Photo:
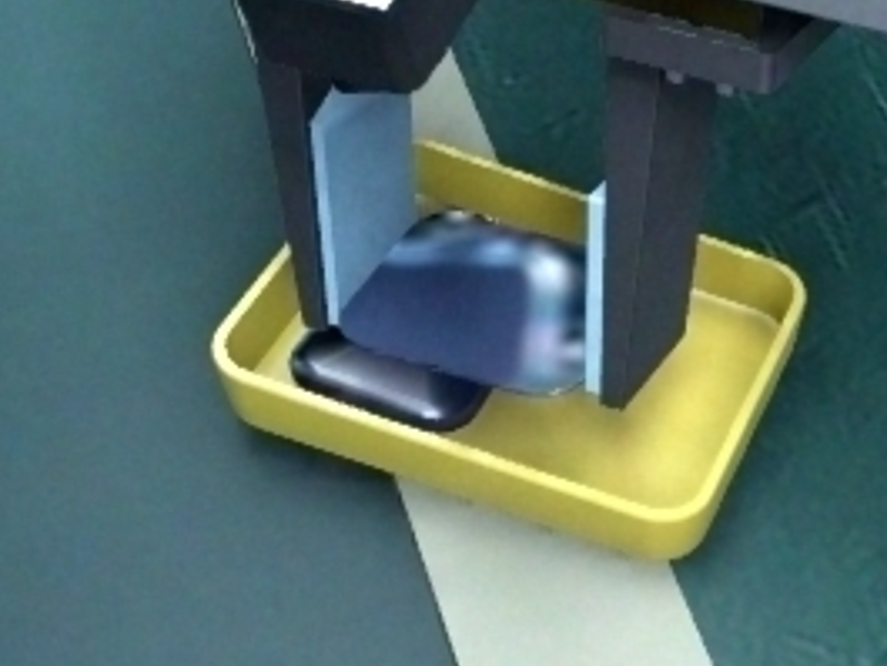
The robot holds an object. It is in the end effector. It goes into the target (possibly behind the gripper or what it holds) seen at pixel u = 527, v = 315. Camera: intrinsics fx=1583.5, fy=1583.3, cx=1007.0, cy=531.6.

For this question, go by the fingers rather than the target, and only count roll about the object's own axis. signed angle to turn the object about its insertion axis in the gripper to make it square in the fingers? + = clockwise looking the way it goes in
-2°
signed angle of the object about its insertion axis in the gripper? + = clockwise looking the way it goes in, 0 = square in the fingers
+2°
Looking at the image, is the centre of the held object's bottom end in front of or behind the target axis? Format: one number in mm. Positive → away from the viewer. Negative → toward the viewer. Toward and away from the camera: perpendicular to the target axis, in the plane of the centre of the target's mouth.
-7.3
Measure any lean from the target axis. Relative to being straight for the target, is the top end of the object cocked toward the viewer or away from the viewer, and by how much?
Away from the viewer, 4°
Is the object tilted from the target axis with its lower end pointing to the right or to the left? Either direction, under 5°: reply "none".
right
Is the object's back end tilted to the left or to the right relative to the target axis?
left
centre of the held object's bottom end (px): (496, 306)
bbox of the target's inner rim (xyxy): [206, 133, 805, 521]
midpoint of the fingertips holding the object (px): (500, 325)
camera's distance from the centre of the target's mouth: 31.8 cm
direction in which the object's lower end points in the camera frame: [-0.09, 0.62, 0.78]
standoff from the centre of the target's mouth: 10.5 mm
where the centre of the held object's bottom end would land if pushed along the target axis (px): (498, 344)
